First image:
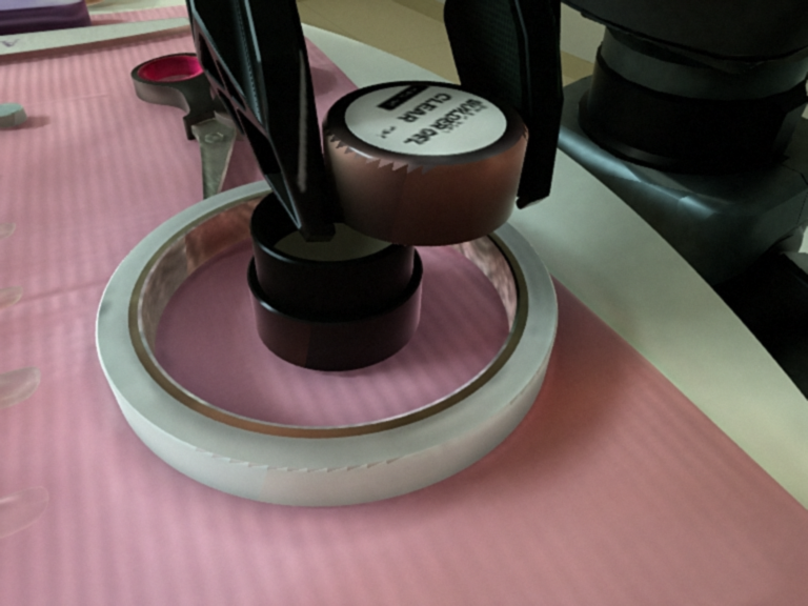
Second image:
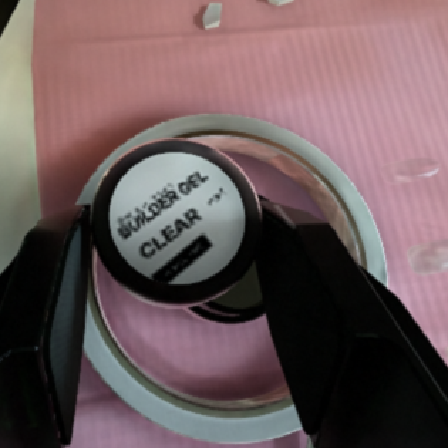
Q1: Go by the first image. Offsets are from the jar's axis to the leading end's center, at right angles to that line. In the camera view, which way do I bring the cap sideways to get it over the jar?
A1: To the left

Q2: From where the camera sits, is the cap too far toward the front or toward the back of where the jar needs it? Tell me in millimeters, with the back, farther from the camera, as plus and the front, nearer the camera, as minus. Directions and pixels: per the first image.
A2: +1.2 mm

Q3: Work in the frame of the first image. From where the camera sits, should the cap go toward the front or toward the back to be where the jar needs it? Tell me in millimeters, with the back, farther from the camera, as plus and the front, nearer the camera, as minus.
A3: -1.2 mm

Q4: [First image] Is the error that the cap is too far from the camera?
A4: Yes
